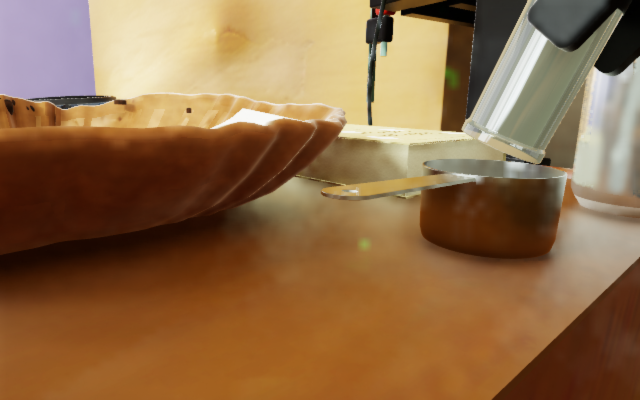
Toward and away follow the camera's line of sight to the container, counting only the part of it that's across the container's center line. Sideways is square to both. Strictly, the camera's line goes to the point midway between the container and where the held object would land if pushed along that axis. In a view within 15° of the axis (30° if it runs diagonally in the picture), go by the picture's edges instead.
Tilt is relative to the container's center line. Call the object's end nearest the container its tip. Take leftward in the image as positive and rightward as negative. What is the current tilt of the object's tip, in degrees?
21°

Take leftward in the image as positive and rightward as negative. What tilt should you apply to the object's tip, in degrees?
-21°

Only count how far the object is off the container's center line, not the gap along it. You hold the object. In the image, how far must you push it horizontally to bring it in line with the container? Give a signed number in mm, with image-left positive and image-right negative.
+2.4 mm

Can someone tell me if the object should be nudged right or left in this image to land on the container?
It should be nudged left.

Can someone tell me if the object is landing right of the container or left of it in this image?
It's landing right of it.

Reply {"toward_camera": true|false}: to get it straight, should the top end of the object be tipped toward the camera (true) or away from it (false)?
{"toward_camera": false}

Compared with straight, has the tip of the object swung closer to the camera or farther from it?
farther

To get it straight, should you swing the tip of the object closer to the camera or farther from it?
closer
